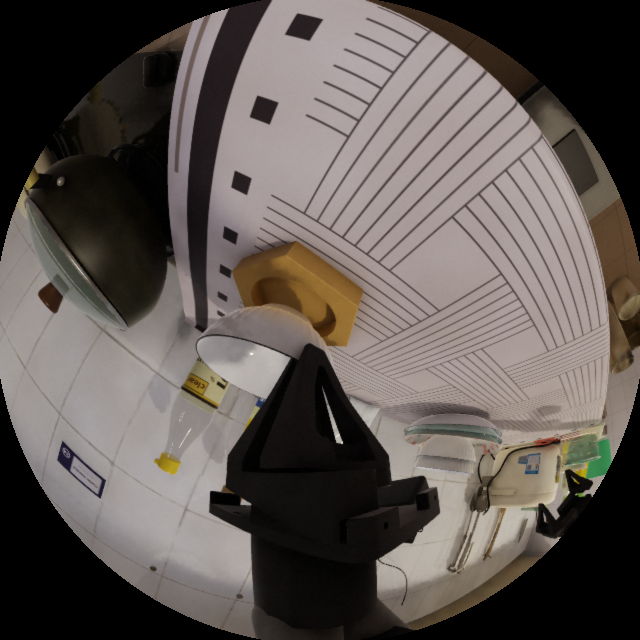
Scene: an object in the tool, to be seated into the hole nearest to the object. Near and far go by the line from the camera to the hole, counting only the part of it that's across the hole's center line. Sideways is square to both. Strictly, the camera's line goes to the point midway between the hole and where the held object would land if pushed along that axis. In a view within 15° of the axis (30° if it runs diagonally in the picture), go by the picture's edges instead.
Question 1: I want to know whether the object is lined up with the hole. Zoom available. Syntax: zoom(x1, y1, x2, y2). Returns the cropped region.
zoom(210, 200, 390, 380)
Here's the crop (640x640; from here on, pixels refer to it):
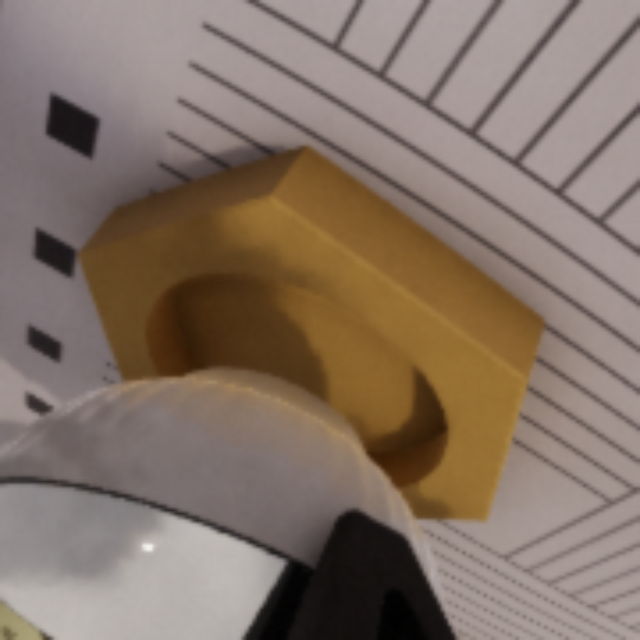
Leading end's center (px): (262, 442)
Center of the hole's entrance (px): (290, 396)
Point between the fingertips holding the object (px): (354, 534)
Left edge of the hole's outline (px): (146, 321)
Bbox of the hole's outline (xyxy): [147, 274, 448, 491]
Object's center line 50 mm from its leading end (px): (193, 618)
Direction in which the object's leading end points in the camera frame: [0.22, -0.76, 0.60]
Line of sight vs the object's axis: 56.9°
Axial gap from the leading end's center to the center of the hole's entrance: 12 mm
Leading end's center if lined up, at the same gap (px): (270, 435)
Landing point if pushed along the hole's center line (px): (282, 404)
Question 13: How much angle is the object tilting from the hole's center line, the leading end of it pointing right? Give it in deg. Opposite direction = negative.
-4.3
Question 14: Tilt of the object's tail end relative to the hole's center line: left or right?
Right
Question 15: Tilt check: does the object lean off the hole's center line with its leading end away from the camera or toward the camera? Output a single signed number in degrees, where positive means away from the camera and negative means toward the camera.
5.5
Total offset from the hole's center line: 5 mm
